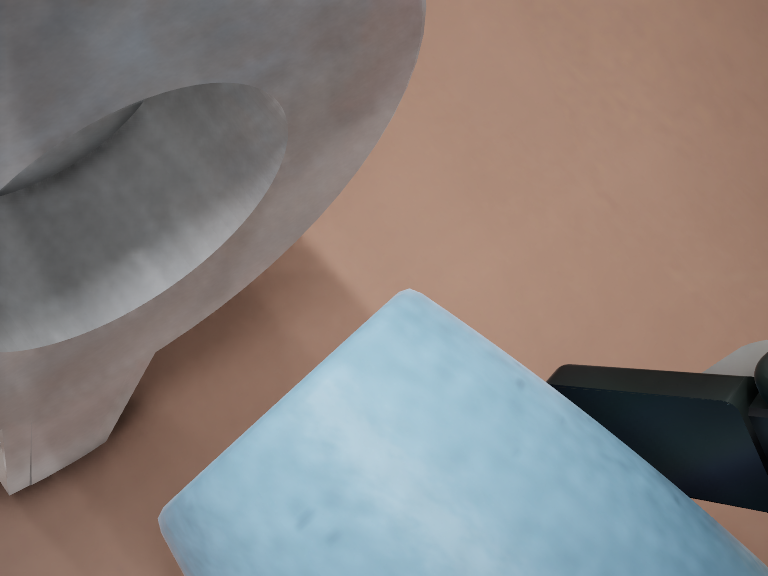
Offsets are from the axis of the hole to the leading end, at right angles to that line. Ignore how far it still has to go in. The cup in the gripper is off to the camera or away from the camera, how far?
To the camera, 13.2 mm.
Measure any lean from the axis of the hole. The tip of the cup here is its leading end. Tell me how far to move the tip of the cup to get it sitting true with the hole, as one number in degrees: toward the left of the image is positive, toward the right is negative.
-5°
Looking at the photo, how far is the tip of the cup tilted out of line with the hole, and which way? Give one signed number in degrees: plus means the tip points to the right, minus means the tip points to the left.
-5°
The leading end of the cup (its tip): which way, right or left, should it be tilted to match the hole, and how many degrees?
Right, 5°
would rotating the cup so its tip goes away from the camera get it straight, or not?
yes
